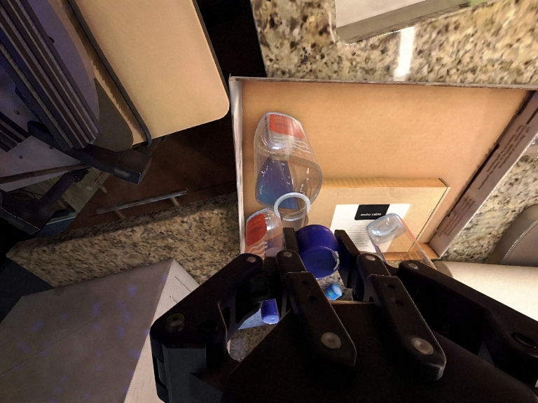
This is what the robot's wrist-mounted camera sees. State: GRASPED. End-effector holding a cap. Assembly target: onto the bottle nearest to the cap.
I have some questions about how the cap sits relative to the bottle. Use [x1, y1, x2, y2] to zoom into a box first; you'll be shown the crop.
[230, 150, 390, 310]
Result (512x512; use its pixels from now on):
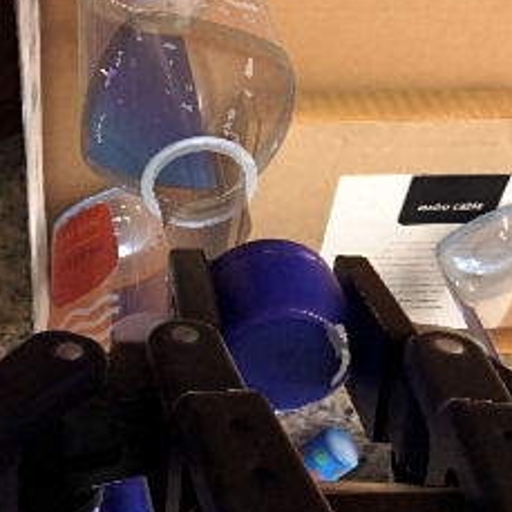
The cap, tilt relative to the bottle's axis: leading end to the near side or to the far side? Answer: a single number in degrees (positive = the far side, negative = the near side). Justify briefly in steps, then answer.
Leading end at (265, 291)
20 mm back along its center line: (280, 360)
If it were straight, that would be at (285, 369)
The difference has a component of 9.4 px to the near side
At about 3.02 px/mm, that's 9.4 / 3.02 = 3.1 mm
Its rear end leans asin(3.1 / 20) = 9° that way, so its leading end points to the far side
Answer: 9
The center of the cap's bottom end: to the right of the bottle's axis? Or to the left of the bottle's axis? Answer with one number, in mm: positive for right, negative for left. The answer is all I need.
9.8
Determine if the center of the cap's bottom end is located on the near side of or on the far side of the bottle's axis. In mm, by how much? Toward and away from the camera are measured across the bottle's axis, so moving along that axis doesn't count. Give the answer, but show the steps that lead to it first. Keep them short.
Leading end at (265, 291), bottle at (208, 230)
Gap along the axis ≈ 36.9 mm
Pushed straight on, it lands at (236, 179)
Its miss has a component of 44.2 px to the near side
Scale that way ≈ 2.8 px/mm
Offset = 44.2 / 2.8 = 15.8 mm
Answer: near side, 15.8 mm
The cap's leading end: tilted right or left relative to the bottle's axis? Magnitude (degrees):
right, 1°
